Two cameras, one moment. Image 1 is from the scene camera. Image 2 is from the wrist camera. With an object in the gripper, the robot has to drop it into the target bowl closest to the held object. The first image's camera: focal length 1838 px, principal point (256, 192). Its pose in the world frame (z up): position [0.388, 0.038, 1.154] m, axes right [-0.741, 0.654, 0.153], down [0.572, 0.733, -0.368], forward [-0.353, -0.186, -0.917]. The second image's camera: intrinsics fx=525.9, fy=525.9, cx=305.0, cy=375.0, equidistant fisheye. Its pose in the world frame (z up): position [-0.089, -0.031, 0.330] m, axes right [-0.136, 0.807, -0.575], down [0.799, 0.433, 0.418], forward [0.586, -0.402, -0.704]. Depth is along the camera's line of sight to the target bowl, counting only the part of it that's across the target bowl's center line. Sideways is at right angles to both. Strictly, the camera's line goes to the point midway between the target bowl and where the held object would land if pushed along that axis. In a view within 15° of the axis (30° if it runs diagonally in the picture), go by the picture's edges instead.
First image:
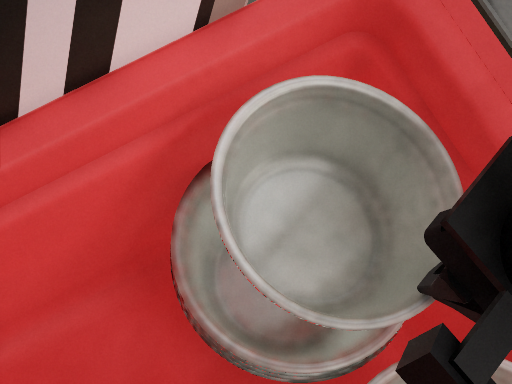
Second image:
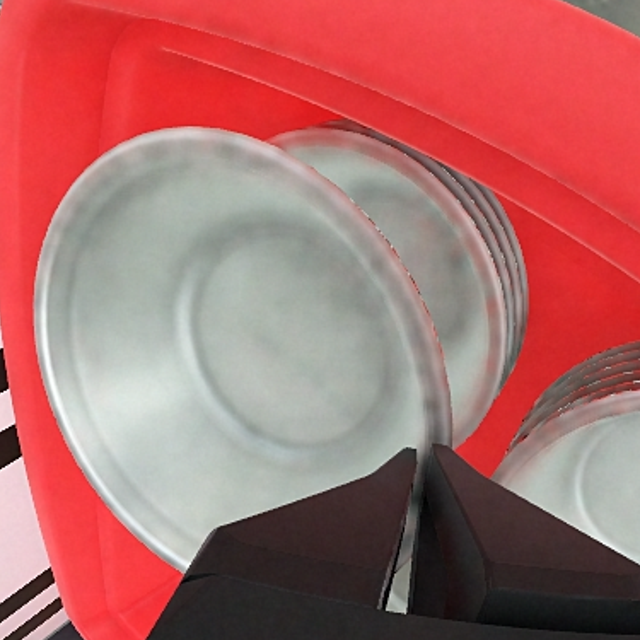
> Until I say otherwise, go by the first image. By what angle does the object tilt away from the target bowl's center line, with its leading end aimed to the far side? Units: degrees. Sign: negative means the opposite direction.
-5

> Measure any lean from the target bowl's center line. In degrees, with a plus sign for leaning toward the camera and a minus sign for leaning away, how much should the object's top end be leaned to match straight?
+5°

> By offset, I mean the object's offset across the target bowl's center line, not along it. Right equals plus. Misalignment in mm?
1.1 mm

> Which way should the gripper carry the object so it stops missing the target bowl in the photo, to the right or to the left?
It should carry it to the left.
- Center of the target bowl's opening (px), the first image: (297, 250)
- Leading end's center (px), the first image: (307, 234)
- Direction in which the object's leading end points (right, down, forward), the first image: [-0.31, 0.37, 0.87]
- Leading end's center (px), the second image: (284, 343)
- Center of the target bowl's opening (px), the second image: (324, 318)
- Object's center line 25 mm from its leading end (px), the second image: (245, 367)
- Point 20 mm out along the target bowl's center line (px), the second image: (294, 336)
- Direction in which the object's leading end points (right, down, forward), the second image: [0.47, -0.35, 0.81]
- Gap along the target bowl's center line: 27.6 mm
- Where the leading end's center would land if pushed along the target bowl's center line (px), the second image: (326, 317)
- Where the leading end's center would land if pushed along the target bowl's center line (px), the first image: (299, 251)
